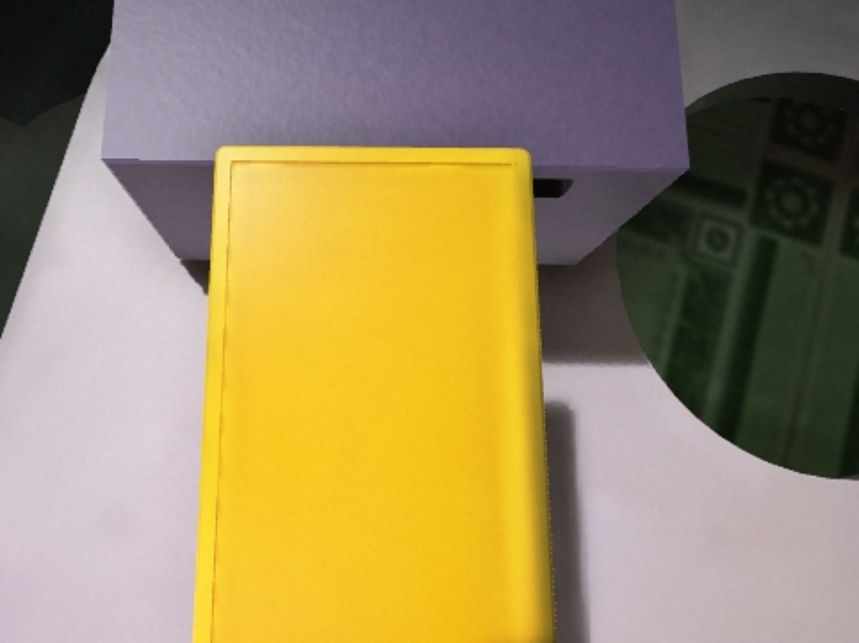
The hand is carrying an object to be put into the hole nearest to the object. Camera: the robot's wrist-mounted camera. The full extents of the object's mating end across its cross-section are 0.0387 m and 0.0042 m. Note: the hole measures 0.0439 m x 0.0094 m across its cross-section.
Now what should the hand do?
Twist the object 3° clockwise, as seen from its tail end. Shift the object 6.4 mm right and 22.4 mm to the far side. Then push it straight in.
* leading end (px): [371, 148]
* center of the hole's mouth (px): [420, 186]
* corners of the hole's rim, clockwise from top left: [268, 174], [577, 179], [561, 198], [272, 193]
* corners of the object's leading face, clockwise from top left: [213, 143], [531, 141], [526, 153], [219, 154]
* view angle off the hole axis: 73°
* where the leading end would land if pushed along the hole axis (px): [371, 132]
